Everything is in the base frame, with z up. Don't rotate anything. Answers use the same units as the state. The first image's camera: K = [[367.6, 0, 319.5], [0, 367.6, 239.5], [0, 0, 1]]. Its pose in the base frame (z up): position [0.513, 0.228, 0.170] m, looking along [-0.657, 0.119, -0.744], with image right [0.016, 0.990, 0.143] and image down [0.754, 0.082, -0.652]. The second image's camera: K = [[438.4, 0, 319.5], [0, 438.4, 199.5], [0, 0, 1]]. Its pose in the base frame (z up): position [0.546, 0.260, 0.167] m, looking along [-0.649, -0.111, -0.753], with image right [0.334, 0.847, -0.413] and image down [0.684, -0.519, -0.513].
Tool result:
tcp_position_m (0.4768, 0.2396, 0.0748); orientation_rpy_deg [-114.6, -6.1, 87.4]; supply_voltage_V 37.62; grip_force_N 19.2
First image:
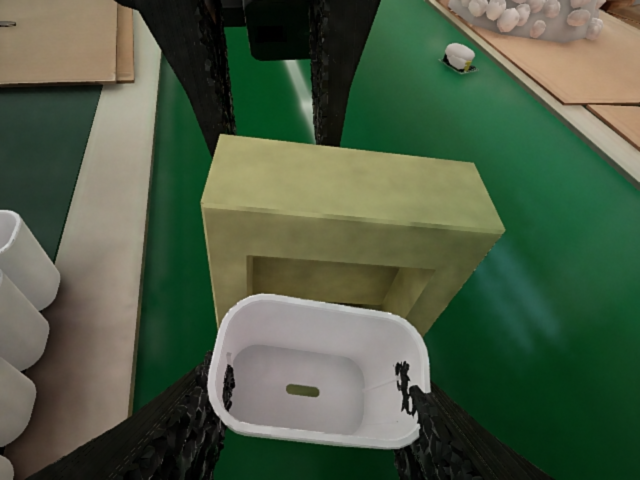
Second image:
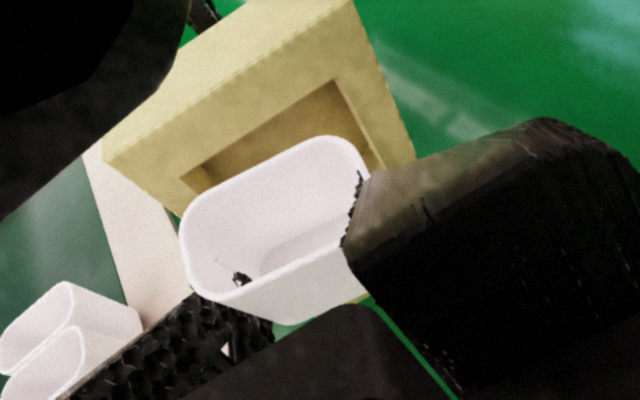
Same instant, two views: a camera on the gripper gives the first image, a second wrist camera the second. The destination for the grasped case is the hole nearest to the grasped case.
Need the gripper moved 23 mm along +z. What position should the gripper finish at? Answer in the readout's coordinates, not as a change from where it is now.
(0.4768, 0.2396, 0.0978)
